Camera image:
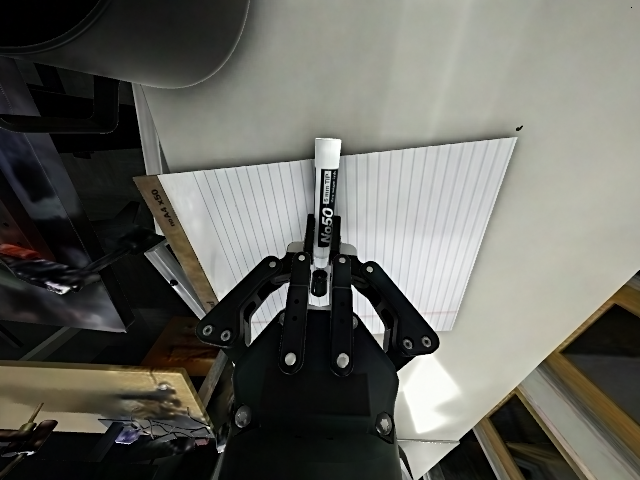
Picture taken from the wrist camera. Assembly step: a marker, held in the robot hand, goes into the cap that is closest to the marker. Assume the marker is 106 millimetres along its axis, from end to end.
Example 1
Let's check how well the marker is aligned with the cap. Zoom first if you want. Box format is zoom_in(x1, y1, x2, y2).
zoom_in(290, 200, 390, 300)
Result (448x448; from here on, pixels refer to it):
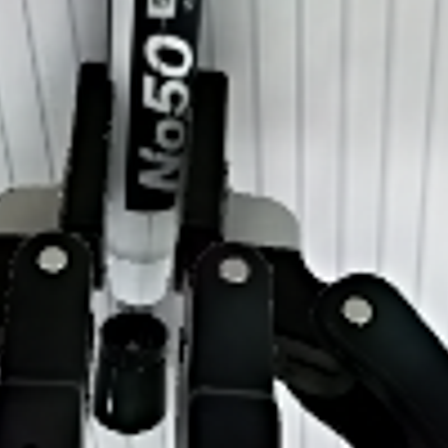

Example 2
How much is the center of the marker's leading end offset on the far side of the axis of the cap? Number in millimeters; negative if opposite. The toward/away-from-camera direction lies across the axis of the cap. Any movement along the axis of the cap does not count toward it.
-1.7

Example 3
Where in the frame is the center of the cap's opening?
(134,331)

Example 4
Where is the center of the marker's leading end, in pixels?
(138,287)

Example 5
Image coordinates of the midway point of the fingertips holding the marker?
(148,100)

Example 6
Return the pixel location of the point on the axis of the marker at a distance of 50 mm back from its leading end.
(150,70)

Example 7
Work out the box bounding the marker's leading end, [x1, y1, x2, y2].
[109, 270, 166, 305]

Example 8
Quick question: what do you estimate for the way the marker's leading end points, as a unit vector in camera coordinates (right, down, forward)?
[-0.05, 0.86, 0.51]

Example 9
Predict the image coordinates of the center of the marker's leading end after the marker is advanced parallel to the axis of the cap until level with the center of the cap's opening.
(134,336)

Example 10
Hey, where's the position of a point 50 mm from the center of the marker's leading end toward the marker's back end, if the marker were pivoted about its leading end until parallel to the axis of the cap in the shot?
(152,67)
